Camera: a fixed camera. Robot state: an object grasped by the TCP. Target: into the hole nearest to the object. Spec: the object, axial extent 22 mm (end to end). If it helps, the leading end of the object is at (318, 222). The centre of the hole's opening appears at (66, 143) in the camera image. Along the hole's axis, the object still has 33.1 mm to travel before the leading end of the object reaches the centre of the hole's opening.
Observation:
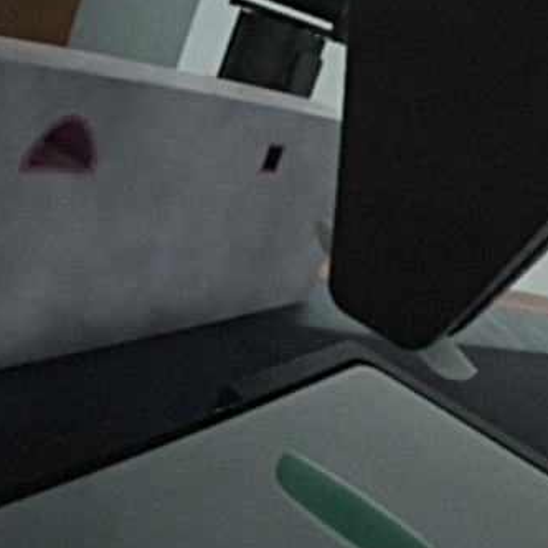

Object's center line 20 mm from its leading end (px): (457, 361)
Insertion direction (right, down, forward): [-0.71, -0.44, 0.55]
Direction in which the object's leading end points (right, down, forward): [-0.60, -0.67, 0.45]
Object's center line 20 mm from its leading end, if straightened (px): (489, 315)
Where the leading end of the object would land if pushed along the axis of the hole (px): (105, 112)
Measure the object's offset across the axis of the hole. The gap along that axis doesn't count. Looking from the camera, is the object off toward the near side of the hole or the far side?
Far side
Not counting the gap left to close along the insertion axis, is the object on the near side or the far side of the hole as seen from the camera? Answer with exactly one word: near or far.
far
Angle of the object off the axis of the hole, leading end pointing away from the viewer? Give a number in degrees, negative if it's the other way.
-4
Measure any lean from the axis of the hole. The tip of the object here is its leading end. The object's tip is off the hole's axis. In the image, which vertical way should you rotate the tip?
Down
